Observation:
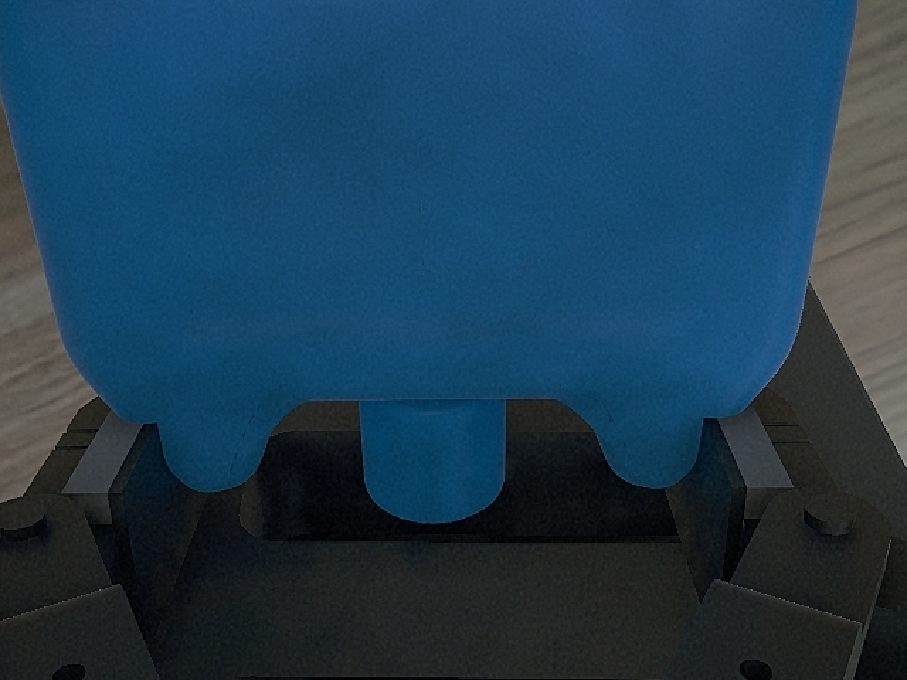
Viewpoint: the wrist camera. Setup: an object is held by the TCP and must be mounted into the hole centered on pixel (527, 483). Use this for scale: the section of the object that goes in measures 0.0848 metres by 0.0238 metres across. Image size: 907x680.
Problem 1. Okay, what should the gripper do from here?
Swing the object's back end 3 degrees towards the camera, pivoting on its leading end. Move the object 13.5 mm right and 10.8 mm away from the camera. Then slide it straight in.
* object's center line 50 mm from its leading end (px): (426, 137)
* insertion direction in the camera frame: [0.00, 0.82, 0.57]
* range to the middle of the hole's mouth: 16.3 cm
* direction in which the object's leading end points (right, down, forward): [0.01, 0.85, 0.53]
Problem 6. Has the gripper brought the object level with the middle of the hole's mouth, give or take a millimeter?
no
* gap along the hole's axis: 10.0 mm
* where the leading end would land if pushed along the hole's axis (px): (435, 531)
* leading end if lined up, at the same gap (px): (530, 433)
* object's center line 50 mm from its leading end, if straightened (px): (431, 146)
